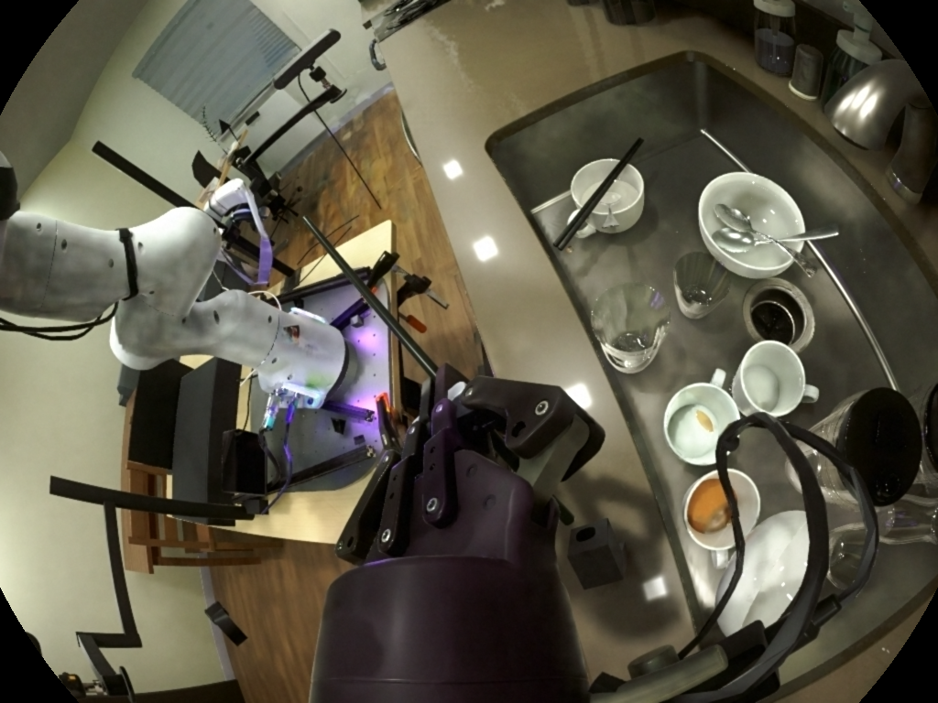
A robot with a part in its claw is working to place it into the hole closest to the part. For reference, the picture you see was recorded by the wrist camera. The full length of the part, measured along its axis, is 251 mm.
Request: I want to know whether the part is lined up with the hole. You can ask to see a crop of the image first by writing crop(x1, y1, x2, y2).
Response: crop(550, 480, 650, 580)
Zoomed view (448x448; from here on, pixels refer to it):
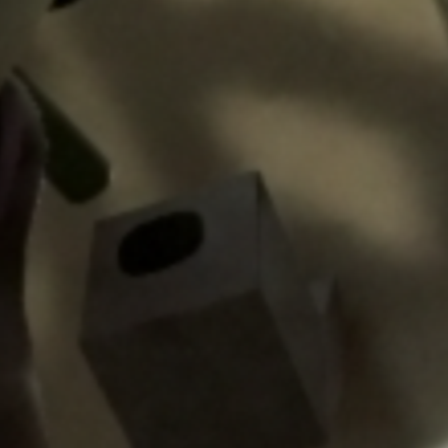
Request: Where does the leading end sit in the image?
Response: [94, 187]
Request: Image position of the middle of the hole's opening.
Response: [161, 242]
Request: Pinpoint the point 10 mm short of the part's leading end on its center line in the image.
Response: [50, 142]
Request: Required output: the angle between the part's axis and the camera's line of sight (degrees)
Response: 61°
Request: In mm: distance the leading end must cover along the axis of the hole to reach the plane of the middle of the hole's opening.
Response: 14.4 mm
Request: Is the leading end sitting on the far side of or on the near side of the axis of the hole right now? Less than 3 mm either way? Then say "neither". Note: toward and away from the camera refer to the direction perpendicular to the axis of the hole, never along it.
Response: neither
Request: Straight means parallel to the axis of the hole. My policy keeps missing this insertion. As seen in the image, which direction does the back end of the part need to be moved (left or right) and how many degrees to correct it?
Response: Right, 15 degrees
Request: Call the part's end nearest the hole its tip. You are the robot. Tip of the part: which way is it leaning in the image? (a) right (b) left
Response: a
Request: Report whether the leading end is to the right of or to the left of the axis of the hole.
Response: left
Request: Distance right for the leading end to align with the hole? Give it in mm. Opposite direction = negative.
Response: 5.1
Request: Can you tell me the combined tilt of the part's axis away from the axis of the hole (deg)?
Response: 15°
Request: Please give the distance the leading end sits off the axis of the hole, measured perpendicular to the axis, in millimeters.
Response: 5.2 mm
